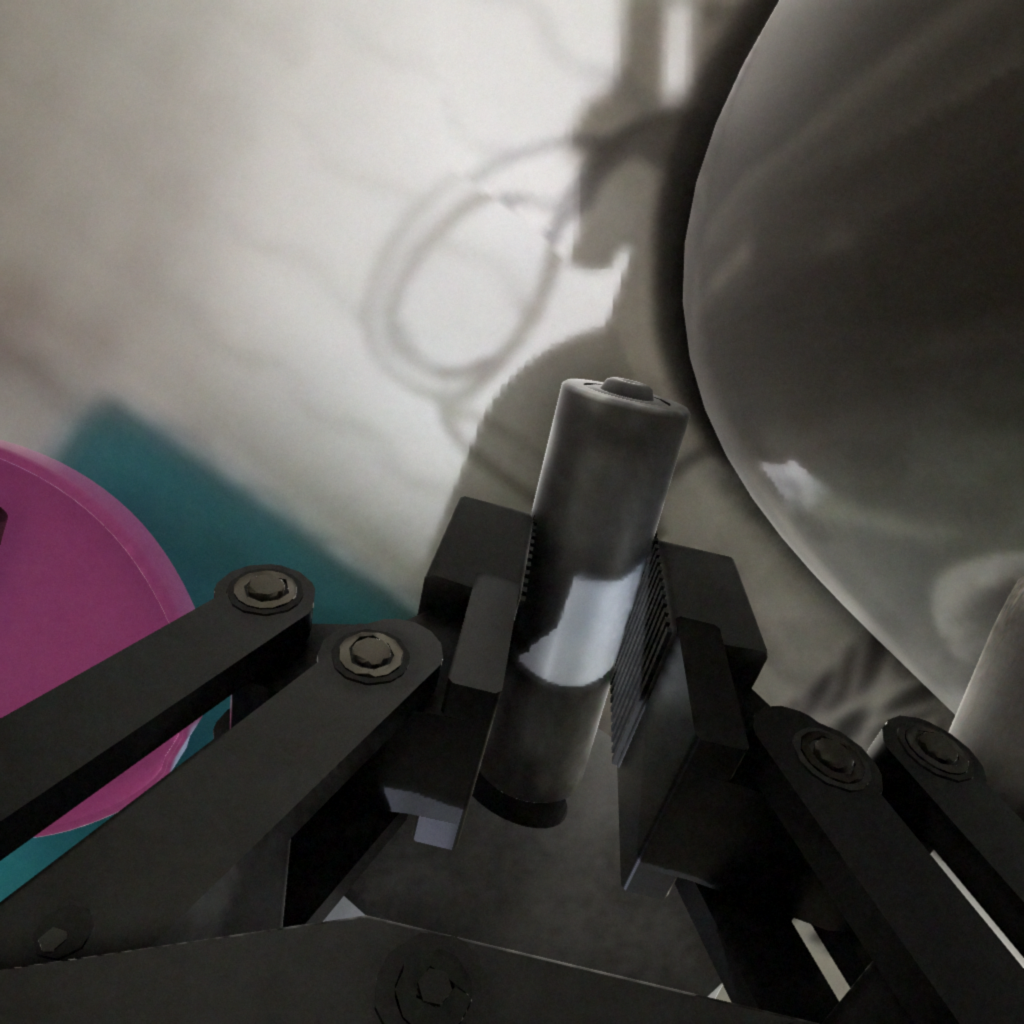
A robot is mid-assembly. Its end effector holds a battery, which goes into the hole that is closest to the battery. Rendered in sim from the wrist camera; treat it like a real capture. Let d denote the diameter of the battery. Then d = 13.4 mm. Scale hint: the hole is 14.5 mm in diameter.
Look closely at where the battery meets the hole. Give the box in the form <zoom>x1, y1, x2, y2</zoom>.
<zoom>300, 410, 820, 930</zoom>
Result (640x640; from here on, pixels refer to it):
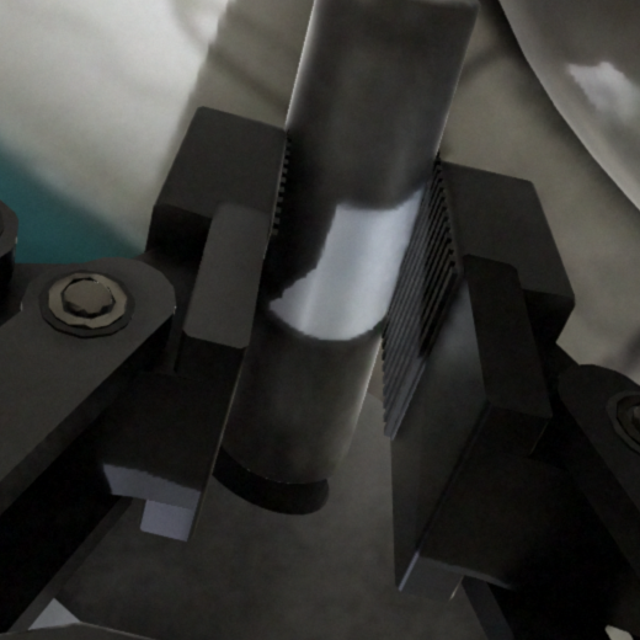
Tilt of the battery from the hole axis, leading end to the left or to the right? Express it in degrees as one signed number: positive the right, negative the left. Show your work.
Leading end at (280, 438)
30 mm back along its center line: (353, 163)
If it were straight, that would be at (403, 168)
The difference has a component of 46.4 px to the left
At about 11.03 px/mm, that's 46.4 / 11.03 = 4.2 mm
Its rear end leans asin(4.2 / 30) = 8° that way, so its leading end points to the right
Answer: 8
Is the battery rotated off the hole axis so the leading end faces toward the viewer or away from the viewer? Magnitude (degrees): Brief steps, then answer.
If it were straight, the battery would be seen about 62° from end-on
It's seen about 53° from end-on
Its rear end leans 62 - 53 = 9° toward the viewer, so its leading end points away from the viewer
Answer: 9 deg away
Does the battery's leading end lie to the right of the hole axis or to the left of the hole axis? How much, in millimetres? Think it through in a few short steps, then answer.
Leading end at (280, 438), hole at (262, 463)
Gap along the axis ≈ 3.1 mm
Pushed straight in, it lands at (268, 464)
Its miss has a component of 5.7 px to the right
Scale that way ≈ 10.11 px/mm
Offset = 5.7 / 10.11 = 0.6 mm
Answer: 0.6 mm right
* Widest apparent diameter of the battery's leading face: 136 px
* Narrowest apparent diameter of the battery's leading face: 85 px
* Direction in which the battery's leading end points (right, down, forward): [-0.21, 0.93, 0.30]
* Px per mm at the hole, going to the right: 10.1
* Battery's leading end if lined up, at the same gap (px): (274, 437)
